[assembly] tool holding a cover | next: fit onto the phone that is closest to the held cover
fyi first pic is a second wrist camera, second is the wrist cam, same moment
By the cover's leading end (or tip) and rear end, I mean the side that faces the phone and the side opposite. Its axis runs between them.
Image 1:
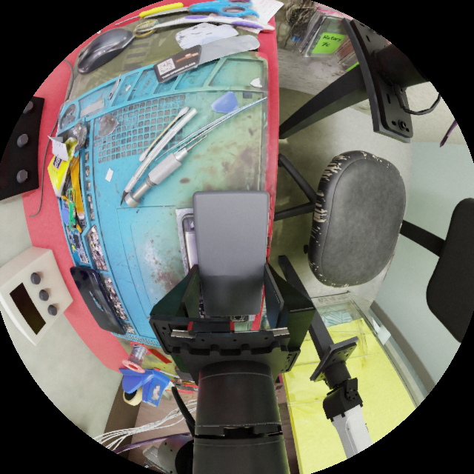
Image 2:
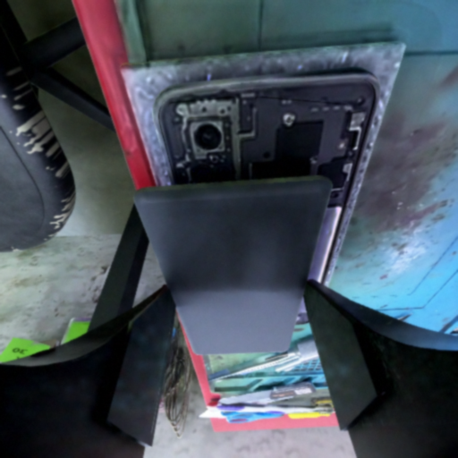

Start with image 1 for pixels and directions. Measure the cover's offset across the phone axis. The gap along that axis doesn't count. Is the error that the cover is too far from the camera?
No

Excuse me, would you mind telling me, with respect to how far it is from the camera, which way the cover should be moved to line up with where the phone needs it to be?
Farther from the camera

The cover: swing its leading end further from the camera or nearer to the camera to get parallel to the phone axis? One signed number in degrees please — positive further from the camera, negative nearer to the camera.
-1

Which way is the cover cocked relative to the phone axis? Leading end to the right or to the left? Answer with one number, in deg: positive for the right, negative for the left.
-1
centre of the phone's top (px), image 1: (218, 269)
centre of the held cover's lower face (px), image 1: (231, 264)
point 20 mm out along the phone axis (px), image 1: (217, 280)
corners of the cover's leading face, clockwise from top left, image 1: (192, 191), (269, 190), (260, 314), (205, 315)
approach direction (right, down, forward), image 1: [-0.03, -0.37, 0.93]
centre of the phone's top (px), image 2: (264, 276)
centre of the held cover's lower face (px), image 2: (237, 296)
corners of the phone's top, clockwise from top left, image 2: (189, 218), (344, 206), (313, 313), (213, 320)
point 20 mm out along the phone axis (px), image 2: (269, 309)
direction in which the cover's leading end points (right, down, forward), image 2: [-0.02, -0.71, 0.71]
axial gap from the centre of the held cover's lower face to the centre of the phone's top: 5.8 mm
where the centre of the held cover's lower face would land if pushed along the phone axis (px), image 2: (236, 288)
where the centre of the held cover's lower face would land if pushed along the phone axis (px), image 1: (231, 262)
